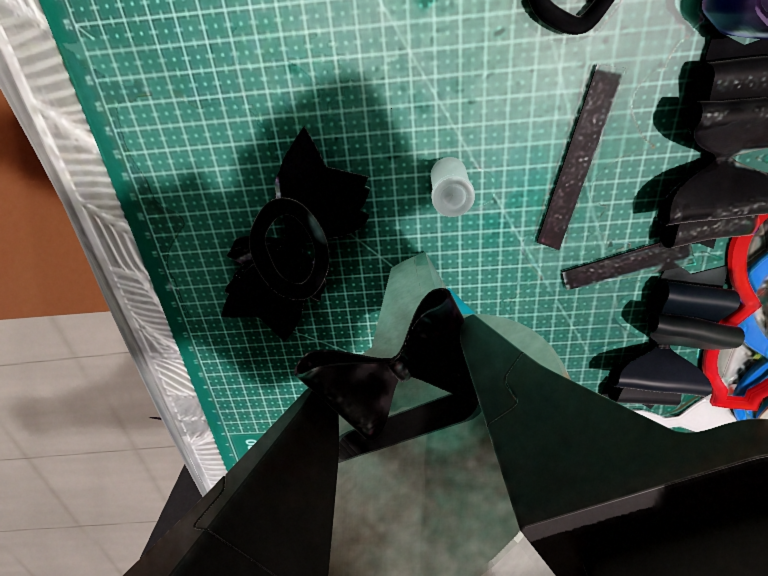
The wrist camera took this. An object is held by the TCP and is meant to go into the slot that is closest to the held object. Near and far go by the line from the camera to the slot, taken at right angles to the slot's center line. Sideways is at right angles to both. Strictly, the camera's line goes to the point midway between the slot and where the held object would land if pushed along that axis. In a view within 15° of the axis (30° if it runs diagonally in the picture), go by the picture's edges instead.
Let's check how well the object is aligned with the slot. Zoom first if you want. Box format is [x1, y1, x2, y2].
[320, 210, 650, 540]
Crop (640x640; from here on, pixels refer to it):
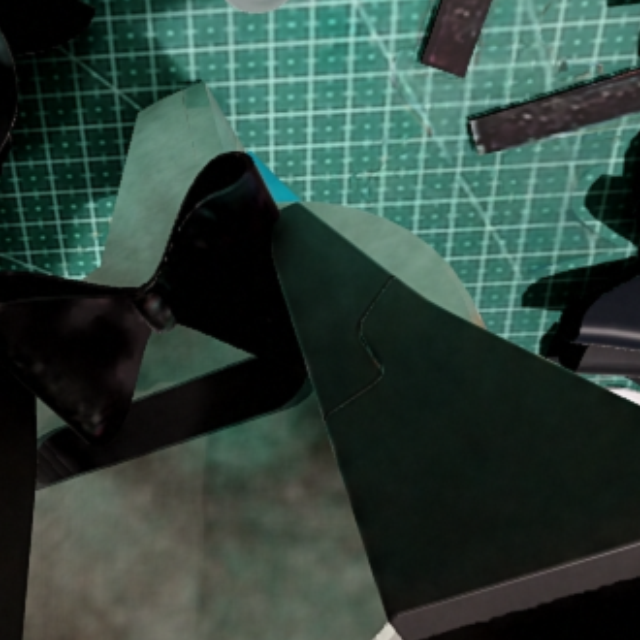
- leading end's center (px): [207, 388]
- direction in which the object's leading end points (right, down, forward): [0.50, 0.72, 0.47]

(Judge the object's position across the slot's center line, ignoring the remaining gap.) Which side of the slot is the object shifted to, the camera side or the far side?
The camera side, 5 mm.

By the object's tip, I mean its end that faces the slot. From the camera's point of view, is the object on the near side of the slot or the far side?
The near side.
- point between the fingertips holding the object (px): [150, 288]

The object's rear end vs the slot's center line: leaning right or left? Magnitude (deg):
left, 1 degree
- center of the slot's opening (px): [161, 419]
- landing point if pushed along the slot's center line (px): [217, 400]

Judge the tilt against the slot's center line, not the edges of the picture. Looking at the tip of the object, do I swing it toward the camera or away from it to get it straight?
Toward

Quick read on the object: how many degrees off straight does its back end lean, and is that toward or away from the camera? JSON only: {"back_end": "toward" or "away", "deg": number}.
{"back_end": "toward", "deg": 2}
